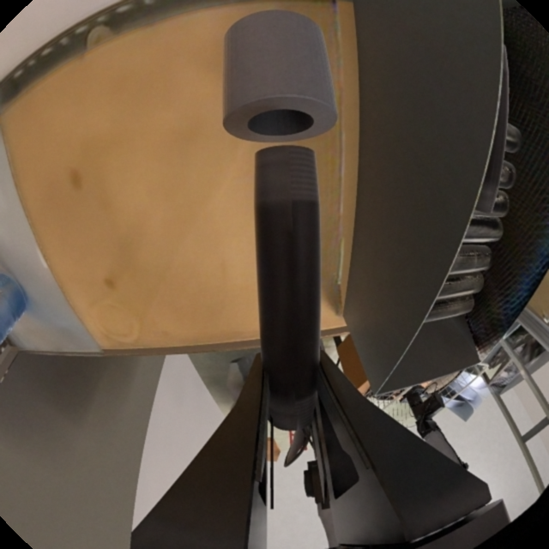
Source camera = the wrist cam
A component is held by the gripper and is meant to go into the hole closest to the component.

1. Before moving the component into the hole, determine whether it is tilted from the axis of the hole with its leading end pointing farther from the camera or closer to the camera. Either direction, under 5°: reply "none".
none

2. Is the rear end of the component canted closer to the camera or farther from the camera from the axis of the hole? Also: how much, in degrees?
farther, 0.8°

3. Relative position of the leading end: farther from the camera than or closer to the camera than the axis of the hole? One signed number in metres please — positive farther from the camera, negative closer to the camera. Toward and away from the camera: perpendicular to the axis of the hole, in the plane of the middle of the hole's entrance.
-0.012

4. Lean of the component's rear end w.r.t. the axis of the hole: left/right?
left

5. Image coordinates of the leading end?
(284, 154)

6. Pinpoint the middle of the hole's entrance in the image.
(280, 123)

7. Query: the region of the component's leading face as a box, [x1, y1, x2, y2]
[254, 145, 315, 162]

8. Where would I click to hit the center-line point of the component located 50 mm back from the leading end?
(289, 307)

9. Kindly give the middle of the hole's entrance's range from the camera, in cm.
10.0 cm

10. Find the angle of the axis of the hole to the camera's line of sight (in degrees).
65.5°

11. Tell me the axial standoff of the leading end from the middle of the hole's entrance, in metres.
0.017 m

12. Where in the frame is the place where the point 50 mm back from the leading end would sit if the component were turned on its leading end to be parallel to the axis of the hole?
(293, 307)

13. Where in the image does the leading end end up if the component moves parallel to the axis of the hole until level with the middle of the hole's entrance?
(281, 110)
